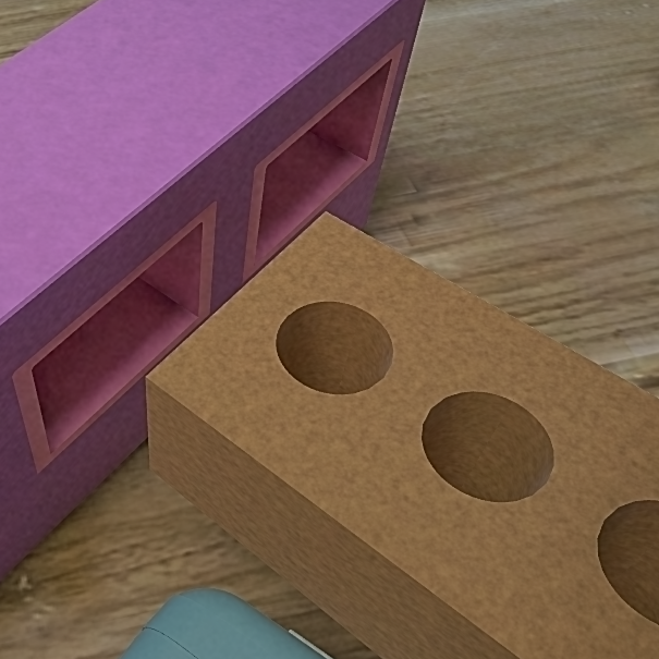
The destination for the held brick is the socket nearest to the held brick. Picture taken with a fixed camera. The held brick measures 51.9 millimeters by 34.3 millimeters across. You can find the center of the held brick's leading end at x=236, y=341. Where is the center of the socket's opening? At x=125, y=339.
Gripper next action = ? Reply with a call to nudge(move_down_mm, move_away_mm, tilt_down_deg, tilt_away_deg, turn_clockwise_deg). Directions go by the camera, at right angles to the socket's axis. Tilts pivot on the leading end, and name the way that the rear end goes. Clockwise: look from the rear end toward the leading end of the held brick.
nudge(13.1, 13.2, 0, 1, 0)
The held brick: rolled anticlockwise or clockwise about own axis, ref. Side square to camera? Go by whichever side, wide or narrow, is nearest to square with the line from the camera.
Clockwise
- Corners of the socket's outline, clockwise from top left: x=31, y=368, x=202, y=220, x=198, y=317, x=50, y=454
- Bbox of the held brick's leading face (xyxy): [145, 209, 326, 469]
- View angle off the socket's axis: 65°
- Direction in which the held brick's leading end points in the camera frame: [-0.71, -0.53, 0.46]
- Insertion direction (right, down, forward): [-0.72, -0.53, 0.45]
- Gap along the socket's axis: 26 mm
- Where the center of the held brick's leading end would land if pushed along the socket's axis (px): x=138, y=275
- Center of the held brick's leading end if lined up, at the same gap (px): x=215, y=405
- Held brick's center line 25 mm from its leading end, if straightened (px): x=342, y=413
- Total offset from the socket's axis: 19 mm
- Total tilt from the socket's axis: 1°
